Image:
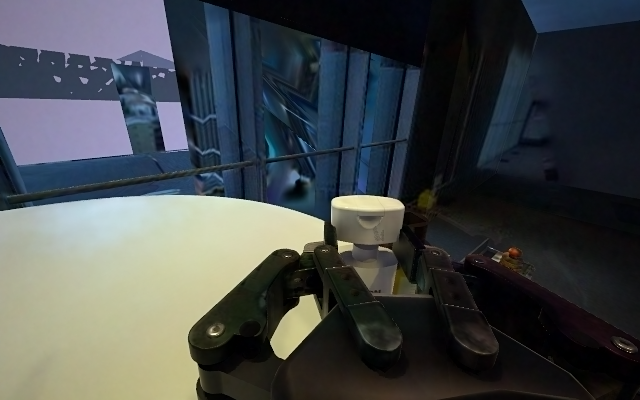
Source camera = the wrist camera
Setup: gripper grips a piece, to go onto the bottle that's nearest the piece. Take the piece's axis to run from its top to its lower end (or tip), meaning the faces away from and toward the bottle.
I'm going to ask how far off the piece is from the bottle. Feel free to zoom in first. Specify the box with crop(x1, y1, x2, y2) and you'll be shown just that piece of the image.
crop(310, 170, 430, 290)
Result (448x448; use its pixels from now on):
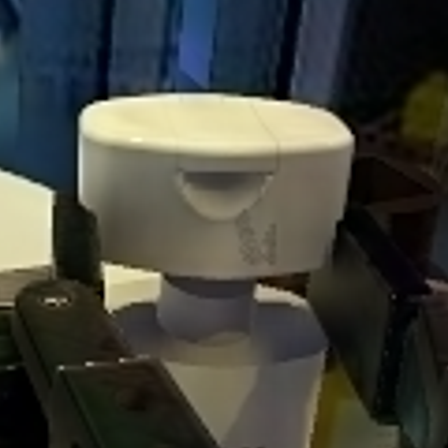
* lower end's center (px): [204, 239]
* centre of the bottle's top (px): [209, 271]
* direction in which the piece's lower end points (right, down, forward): [-0.02, 0.95, 0.31]
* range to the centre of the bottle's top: 17.8 cm
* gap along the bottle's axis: 0.0091 m
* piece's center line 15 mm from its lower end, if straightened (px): [211, 164]
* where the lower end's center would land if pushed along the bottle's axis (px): [199, 282]

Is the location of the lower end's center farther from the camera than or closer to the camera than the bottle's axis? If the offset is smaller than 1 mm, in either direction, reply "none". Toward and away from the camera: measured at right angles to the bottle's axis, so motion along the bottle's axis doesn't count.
closer

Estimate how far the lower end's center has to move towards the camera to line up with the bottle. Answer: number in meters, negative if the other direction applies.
-0.0042

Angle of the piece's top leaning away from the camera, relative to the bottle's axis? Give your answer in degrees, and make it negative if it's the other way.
+2.9

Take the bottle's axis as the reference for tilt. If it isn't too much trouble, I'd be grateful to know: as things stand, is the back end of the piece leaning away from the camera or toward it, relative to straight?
Away
